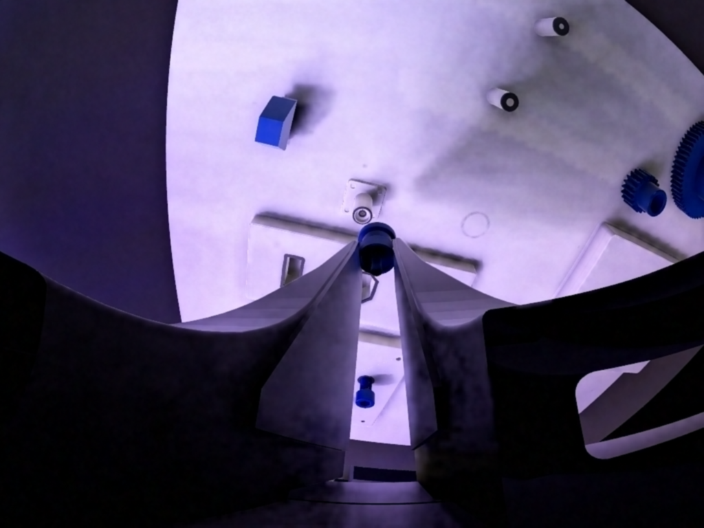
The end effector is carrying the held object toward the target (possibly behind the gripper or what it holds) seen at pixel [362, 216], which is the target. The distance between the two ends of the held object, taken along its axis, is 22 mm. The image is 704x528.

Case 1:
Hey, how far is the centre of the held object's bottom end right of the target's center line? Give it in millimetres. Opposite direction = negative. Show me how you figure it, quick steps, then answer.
Leading end at [377, 237], target at [362, 216]
Gap along the axis ≈ 14.3 mm
Pushed straight on, it lands at [376, 220]
Its miss has a component of 14.4 px right
Scale that way ≈ 2.38 px/mm
Offset = 14.4 / 2.38 = 6.1 mm
Answer: 6.1
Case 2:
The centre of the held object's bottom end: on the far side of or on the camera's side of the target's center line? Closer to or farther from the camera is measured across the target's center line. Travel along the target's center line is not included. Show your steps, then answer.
Leading end at [377, 237], target at [362, 216]
Gap along the axis ≈ 14.3 mm
Pushed straight on, it lands at [376, 220]
Its miss has a component of 4.3 px away from the camera
Scale that way ≈ 2.11 px/mm
Offset = 4.3 / 2.11 = 2.0 mm
Answer: Far side
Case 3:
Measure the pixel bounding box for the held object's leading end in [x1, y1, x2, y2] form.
[358, 221, 396, 253]
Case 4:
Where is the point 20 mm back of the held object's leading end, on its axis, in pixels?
[377, 269]
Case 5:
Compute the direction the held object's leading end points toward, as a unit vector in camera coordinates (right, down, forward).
[0.06, -0.59, 0.80]
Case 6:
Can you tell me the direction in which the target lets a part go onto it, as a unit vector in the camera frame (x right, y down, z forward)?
[0.05, -0.58, 0.81]
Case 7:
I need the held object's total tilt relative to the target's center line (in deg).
1°
